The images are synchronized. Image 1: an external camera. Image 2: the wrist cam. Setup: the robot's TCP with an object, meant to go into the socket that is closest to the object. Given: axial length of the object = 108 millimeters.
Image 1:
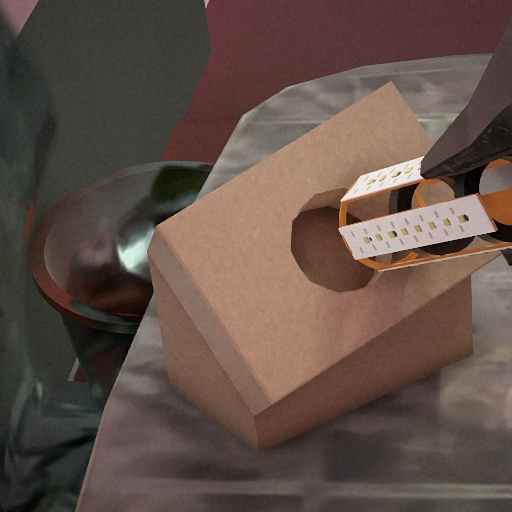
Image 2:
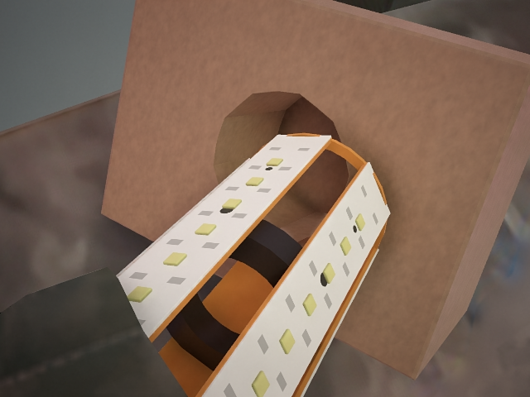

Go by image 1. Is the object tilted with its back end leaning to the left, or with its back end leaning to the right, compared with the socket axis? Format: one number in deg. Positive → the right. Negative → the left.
+15

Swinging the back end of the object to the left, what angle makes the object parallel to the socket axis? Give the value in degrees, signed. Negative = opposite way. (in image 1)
+15

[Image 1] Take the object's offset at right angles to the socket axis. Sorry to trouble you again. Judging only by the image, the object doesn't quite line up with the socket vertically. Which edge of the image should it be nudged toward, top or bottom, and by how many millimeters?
Bottom, 6.4 mm

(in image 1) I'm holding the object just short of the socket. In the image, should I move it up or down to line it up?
down

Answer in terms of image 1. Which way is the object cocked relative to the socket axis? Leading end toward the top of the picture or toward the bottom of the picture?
up

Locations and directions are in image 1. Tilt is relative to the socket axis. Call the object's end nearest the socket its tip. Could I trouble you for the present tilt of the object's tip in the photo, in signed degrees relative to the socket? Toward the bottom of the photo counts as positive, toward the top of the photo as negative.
-4°
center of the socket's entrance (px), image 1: [342, 240]
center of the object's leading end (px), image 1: [383, 221]
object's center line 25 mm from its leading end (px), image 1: [412, 214]
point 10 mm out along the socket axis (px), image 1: [346, 235]
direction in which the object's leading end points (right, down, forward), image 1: [-0.38, 0.09, 0.92]
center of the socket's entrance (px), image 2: [276, 167]
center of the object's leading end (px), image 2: [312, 205]
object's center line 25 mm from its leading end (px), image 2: [274, 253]
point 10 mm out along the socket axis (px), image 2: [257, 173]
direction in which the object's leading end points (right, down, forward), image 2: [0.40, -0.42, 0.81]
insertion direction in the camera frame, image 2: [0.51, -0.18, 0.84]
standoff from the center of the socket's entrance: 7.8 mm
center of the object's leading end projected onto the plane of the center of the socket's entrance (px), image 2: [325, 199]
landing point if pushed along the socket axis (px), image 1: [379, 225]
